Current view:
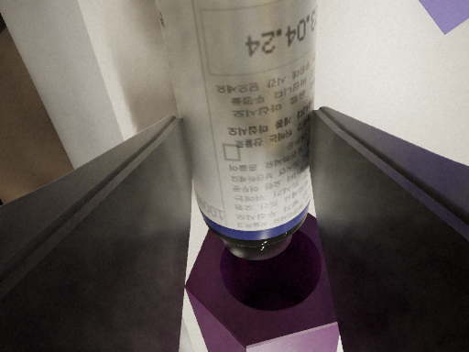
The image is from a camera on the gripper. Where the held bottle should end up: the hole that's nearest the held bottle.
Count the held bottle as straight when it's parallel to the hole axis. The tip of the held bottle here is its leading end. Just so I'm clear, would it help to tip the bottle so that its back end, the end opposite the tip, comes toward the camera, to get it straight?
Yes

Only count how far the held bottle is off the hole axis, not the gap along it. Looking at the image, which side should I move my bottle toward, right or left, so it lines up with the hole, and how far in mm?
Right, 2.5 mm

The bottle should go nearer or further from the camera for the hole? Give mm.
Further, 1.6 mm.

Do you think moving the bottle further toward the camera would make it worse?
Yes

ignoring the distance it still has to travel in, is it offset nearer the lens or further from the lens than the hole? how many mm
nearer the lens, 1.6 mm
